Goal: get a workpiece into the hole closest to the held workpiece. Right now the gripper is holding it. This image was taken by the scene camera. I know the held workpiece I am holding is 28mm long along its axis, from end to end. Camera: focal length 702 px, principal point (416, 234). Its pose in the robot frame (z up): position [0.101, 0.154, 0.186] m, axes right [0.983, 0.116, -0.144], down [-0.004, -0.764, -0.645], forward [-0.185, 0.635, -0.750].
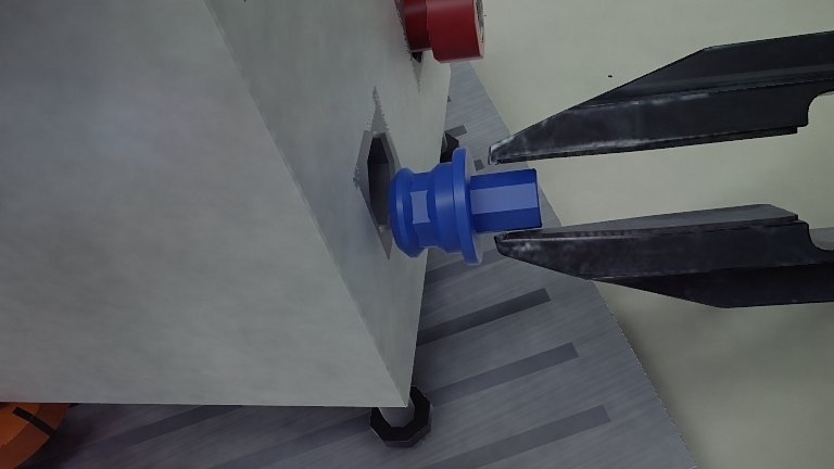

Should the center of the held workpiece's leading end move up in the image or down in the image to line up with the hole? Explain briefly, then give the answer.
Leading end at (397, 214), hole at (381, 181)
Gap along the axis ≈ 4.9 mm
Pushed straight in, it lands at (374, 215)
Its miss has a component of 33.8 px down in the image
Scale that way ≈ 4.87 px/mm
Offset = 33.8 / 4.87 = 6.9 mm
Answer: Up

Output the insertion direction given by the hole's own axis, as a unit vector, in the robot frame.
[-1.00, 0.00, -0.06]

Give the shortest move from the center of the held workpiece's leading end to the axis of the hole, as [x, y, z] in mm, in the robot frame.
[0.0, 9.9, -0.2]

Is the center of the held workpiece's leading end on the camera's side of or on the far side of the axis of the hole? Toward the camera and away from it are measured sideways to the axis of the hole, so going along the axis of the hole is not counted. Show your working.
Leading end at (397, 214), hole at (381, 181)
Gap along the axis ≈ 4.9 mm
Pushed straight in, it lands at (374, 215)
Its miss has a component of 9.6 px towards the camera
Scale that way ≈ 1.37 px/mm
Offset = 9.6 / 1.37 = 7.0 mm
Answer: Camera's side

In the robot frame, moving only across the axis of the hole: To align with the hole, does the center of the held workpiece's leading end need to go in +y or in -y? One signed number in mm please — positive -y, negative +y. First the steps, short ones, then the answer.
Move down in the image ≈ -6.9 mm, along [0.04, -0.72, -0.69]
Move away from the camera ≈ 7.0 mm, along [0.04, 0.69, -0.72]
y: -6.9 × -0.72 + 7.0 × 0.69 = 9.8 mm
Answer: -9.8

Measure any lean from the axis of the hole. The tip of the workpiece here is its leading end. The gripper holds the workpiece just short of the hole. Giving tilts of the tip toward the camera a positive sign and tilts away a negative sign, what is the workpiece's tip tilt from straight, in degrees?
+2°

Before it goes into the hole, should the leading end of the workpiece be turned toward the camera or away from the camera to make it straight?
away

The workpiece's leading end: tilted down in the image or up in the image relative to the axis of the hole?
Down

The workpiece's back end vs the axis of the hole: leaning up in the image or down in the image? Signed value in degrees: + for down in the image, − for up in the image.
-3
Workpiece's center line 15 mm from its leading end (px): (472, 205)
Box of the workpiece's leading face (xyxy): [386, 171, 407, 256]
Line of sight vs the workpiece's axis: 77°
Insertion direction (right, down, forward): [-0.97, 0.04, 0.23]
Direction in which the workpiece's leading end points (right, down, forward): [-0.97, 0.10, 0.20]
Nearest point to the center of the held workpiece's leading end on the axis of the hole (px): (404, 179)
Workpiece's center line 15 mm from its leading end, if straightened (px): (472, 210)
